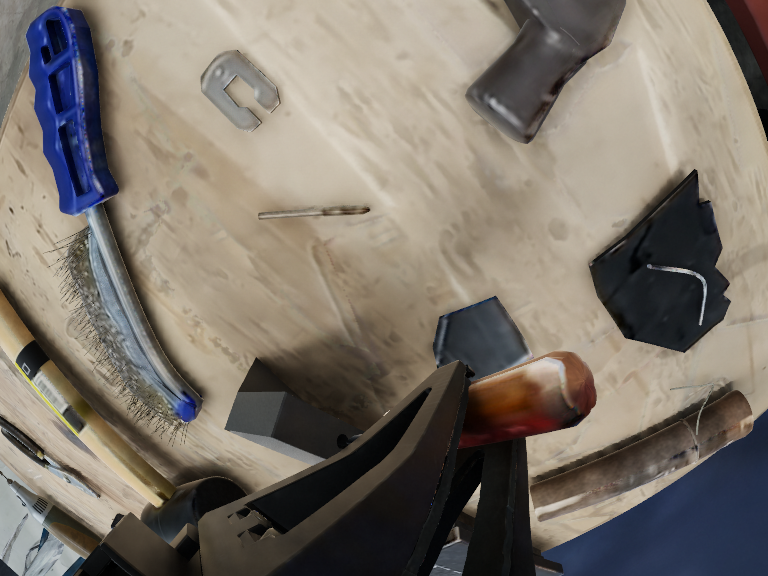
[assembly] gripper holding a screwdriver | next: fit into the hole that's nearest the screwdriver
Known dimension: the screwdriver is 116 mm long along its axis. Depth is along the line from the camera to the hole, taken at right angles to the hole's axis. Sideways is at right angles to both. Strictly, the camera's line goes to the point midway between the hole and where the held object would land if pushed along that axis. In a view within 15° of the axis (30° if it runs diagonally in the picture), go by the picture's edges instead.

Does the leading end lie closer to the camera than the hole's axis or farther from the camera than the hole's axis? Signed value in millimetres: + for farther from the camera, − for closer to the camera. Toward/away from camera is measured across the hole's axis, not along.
0
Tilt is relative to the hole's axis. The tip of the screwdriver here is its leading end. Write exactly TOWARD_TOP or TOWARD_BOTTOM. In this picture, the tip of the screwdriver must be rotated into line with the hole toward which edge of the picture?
TOWARD_TOP
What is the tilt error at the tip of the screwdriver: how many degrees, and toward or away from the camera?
20° away from the camera
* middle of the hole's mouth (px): (342, 441)
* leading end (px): (347, 441)
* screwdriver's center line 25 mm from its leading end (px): (374, 437)
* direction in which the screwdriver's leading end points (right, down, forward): [-0.50, 0.41, 0.76]
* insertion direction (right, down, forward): [-0.77, 0.21, 0.61]
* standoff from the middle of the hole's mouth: 3 mm
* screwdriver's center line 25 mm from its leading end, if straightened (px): (391, 445)
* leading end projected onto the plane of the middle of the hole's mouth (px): (342, 441)
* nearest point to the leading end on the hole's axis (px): (347, 442)
